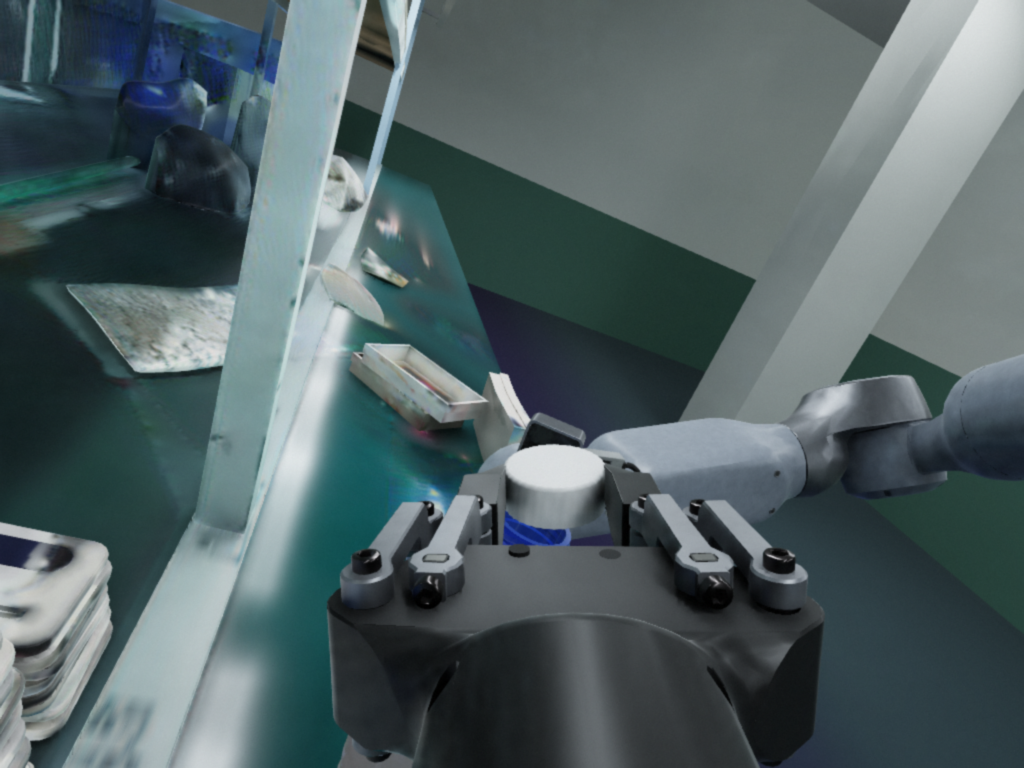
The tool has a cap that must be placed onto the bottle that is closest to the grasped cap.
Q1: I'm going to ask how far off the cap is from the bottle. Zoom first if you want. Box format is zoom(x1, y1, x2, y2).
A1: zoom(440, 430, 610, 600)
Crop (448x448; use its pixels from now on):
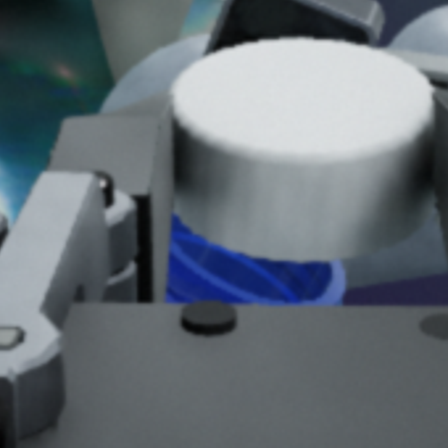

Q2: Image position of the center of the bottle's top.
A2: (246, 238)

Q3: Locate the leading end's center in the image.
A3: (301, 191)

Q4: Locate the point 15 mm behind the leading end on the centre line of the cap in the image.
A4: (302, 92)

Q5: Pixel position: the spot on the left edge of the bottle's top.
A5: (149, 187)

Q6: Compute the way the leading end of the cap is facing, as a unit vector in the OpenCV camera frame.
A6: [0.02, 0.95, 0.32]

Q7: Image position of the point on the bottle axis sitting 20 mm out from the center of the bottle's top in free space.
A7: (306, 118)

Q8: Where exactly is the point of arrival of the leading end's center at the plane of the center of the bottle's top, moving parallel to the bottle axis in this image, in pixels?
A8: (277, 238)

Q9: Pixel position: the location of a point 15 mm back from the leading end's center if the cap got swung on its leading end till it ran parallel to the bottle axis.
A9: (347, 101)

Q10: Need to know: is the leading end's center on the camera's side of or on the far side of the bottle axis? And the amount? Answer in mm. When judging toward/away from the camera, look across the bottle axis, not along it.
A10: Far side, 4.3 mm

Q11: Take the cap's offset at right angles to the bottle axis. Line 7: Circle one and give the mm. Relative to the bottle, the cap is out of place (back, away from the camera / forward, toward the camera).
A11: Back, away from the camera, 4.3 mm

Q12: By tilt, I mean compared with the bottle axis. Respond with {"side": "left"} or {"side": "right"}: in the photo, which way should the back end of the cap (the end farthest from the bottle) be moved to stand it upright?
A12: {"side": "right"}

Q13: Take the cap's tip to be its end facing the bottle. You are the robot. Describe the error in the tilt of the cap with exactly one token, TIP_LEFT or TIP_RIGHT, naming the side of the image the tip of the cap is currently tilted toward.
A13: TIP_RIGHT
